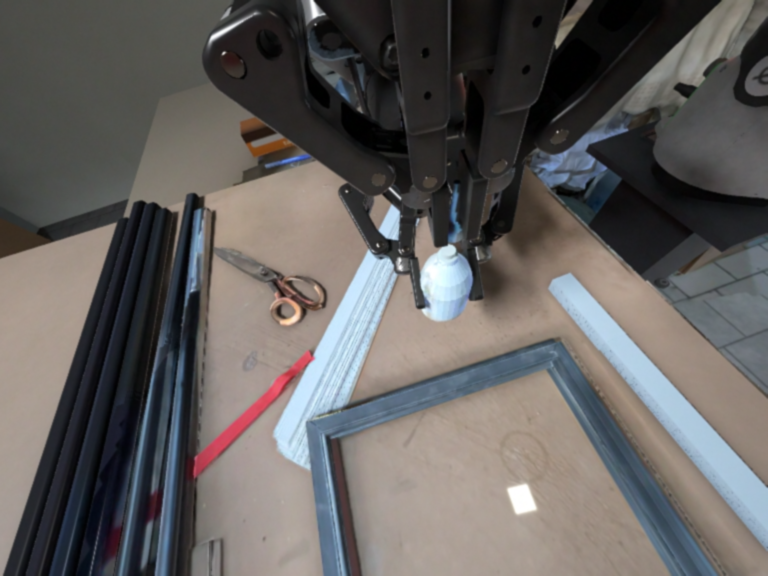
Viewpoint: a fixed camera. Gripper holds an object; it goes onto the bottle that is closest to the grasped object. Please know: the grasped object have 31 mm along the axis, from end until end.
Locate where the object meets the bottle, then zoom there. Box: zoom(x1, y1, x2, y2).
zoom(370, 160, 500, 290)
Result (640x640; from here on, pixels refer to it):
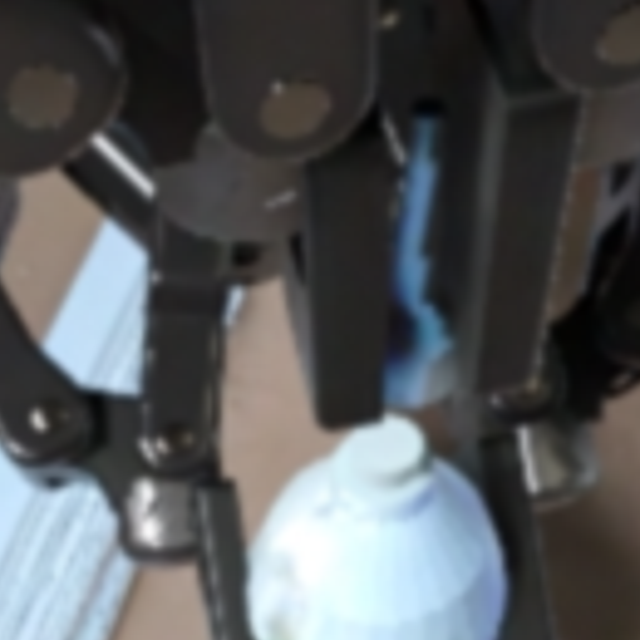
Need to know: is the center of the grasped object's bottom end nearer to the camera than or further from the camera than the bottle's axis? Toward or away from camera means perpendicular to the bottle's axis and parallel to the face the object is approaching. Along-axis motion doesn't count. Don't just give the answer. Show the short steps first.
Lower end at (406, 359), bottle at (386, 443)
Gap along the axis ≈ 24.4 mm
Pushed straight on, it lands at (390, 494)
Its miss has a component of 50.4 px nearer to the camera
Scale that way ≈ 6.44 px/mm
Offset = 50.4 / 6.44 = 7.8 mm
Answer: Nearer
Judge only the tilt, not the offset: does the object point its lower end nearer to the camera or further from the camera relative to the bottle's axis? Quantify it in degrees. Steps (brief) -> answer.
Lower end at (406, 359)
30 mm back along its center line: (431, 124)
If it were straight, that would be at (434, 127)
The difference has a component of 2.7 px further from the camera
At about 7.74 px/mm, that's 2.7 / 7.74 = 0.3 mm
Its tail end leans asin(0.3 / 30) = 1° that way, so its lower end points nearer to the camera
Answer: 1° nearer
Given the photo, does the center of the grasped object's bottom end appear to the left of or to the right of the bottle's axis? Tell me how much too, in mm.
1.2 mm right
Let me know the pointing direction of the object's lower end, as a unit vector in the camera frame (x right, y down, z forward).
[0.15, 0.51, 0.85]
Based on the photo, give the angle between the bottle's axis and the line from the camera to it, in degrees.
38
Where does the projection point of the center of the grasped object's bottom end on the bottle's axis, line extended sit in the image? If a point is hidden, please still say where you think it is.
(401, 305)
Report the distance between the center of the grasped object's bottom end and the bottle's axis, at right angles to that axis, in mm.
7.9
